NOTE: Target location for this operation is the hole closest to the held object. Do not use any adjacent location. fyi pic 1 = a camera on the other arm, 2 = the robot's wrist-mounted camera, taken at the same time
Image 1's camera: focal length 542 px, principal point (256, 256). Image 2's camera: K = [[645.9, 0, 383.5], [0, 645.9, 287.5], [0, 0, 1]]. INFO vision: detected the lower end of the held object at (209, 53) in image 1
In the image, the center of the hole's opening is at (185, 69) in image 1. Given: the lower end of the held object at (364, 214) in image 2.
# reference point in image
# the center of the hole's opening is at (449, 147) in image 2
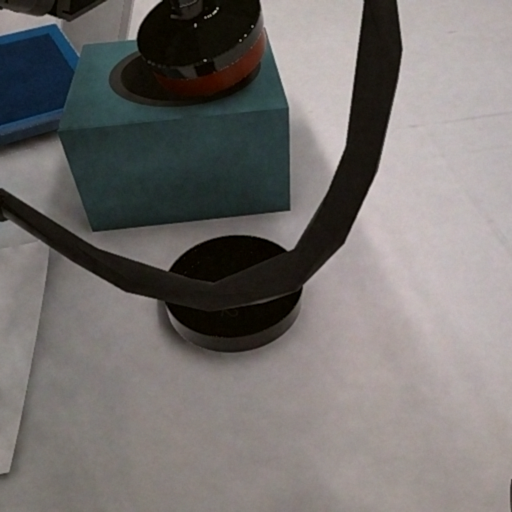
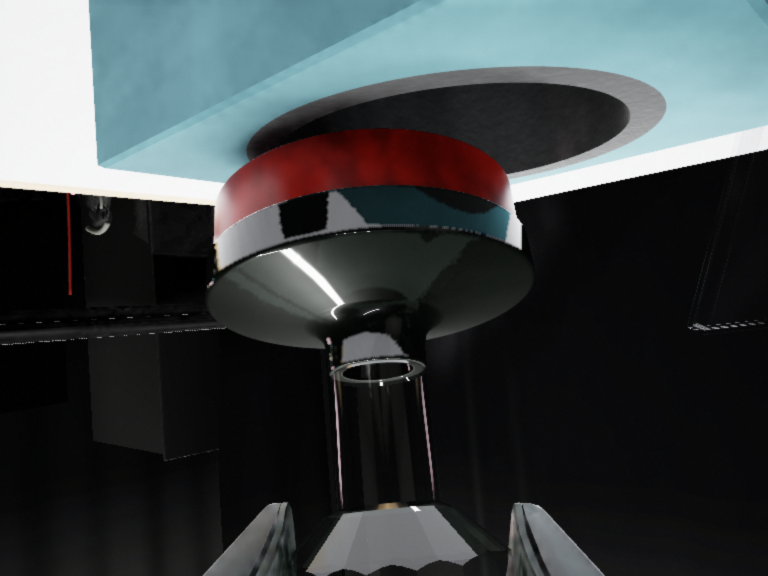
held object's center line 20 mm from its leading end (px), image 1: (193, 11)
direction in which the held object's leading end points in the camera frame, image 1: [0.25, 0.50, 0.83]
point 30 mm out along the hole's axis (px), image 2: (464, 323)
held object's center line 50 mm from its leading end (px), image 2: (391, 526)
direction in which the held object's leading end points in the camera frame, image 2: [-0.09, -0.93, 0.36]
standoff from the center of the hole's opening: 10.3 mm
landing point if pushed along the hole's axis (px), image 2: (360, 155)
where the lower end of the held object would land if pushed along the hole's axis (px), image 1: (212, 76)
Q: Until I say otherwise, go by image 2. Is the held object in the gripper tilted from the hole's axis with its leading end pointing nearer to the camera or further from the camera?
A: further
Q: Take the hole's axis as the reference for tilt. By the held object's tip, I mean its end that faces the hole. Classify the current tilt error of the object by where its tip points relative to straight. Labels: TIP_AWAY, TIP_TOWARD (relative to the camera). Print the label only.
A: TIP_AWAY
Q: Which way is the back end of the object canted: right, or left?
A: It's canted right.
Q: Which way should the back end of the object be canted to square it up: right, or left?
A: It should be canted left.
